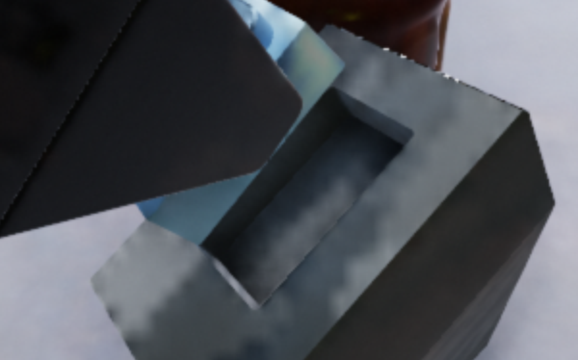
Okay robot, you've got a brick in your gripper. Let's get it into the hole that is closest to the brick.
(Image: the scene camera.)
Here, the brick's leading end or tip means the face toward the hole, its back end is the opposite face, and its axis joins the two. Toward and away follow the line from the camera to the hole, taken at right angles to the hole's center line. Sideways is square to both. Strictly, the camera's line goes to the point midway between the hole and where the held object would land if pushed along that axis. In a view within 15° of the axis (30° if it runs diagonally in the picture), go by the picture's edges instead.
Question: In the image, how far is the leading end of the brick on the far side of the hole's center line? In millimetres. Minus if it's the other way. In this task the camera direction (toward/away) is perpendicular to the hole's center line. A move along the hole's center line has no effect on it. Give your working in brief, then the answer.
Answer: Leading end at [241, 129], hole at [296, 188]
Gap along the axis ≈ 12.0 mm
Pushed straight in, it lands at [279, 170]
Its miss has a component of 25.7 px away from the camera
Scale that way ≈ 4.99 px/mm
Offset = 25.7 / 4.99 = 5.2 mm
Answer: 5.2
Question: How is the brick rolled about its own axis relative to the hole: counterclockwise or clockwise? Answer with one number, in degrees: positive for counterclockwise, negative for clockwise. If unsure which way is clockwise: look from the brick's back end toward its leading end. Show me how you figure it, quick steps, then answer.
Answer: Across its leading end, its midline runs from [173, 213] to [311, 42]
Matched to the hole, that would run from [176, 217] to [307, 40]
So it's rolled about 3° clockwise
Answer: -3
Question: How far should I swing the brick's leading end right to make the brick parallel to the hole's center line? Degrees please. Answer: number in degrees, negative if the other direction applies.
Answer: -8
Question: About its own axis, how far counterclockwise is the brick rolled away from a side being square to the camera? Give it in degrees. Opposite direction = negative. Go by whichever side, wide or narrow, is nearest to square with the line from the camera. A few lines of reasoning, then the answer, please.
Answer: Across its leading end, its midline runs from [173, 213] to [311, 42]
Square to the camera, that would run from [176, 218] to [306, 40]
So it's rolled about 4° clockwise
Answer: -4
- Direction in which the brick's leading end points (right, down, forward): [0.60, 0.43, 0.68]
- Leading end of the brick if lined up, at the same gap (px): [259, 147]
